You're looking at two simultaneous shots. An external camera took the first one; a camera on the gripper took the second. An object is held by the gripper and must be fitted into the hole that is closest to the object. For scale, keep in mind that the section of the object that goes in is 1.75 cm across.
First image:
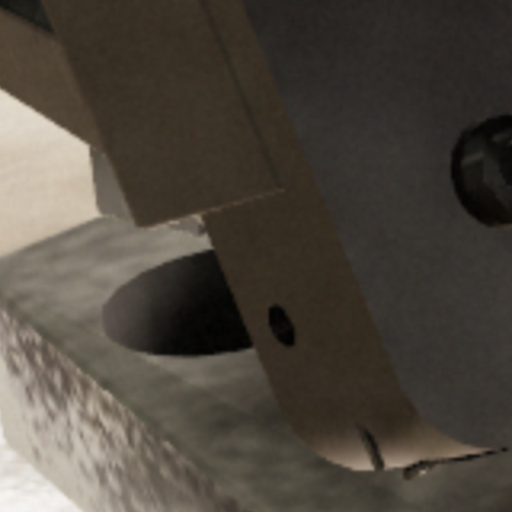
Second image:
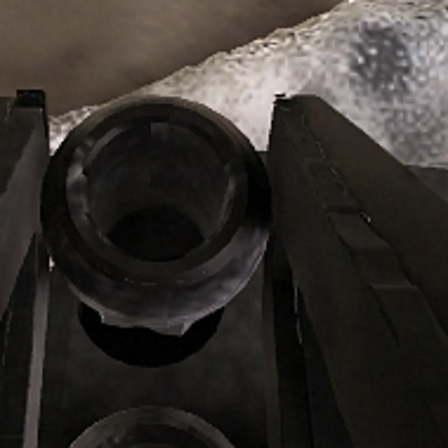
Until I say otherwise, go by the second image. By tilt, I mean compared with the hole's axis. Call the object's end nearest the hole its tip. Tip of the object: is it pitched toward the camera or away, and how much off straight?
Away, 6.4°

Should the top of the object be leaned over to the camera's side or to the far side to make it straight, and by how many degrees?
To the far side, 6.4 degrees.

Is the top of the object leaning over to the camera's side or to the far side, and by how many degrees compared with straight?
To the camera's side, 6.4 degrees.
